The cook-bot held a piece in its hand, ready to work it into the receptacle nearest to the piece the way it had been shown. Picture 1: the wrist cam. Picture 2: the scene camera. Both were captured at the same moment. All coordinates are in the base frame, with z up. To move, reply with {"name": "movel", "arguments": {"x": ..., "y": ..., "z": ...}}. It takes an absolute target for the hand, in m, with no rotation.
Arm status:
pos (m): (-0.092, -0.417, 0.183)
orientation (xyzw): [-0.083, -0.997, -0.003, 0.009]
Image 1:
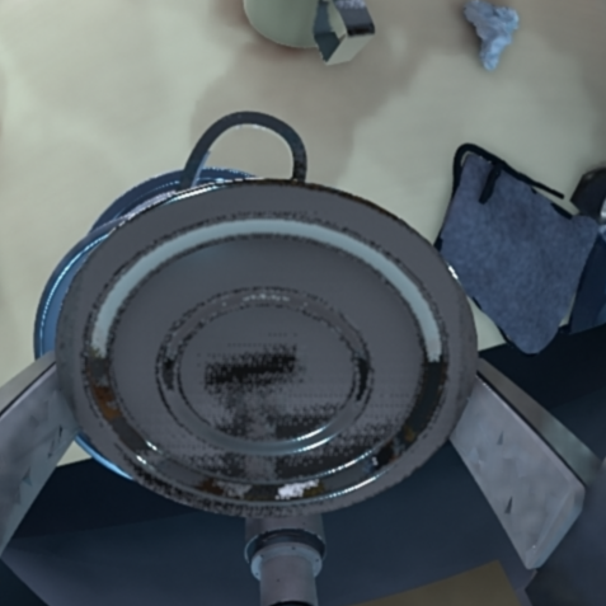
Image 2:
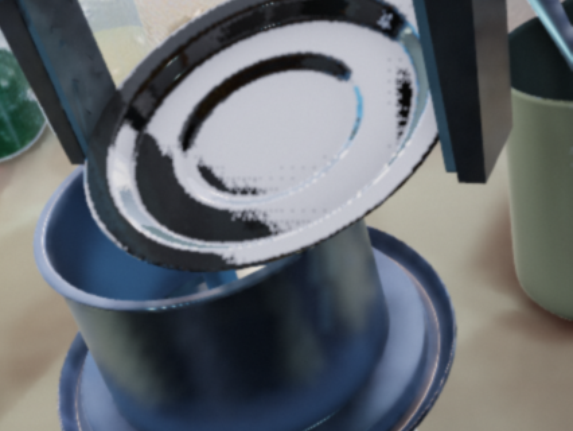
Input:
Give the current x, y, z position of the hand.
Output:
(-0.092, -0.417, 0.183)

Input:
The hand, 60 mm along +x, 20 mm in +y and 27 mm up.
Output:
{"name": "movel", "arguments": {"x": -0.032, "y": -0.397, "z": 0.210}}
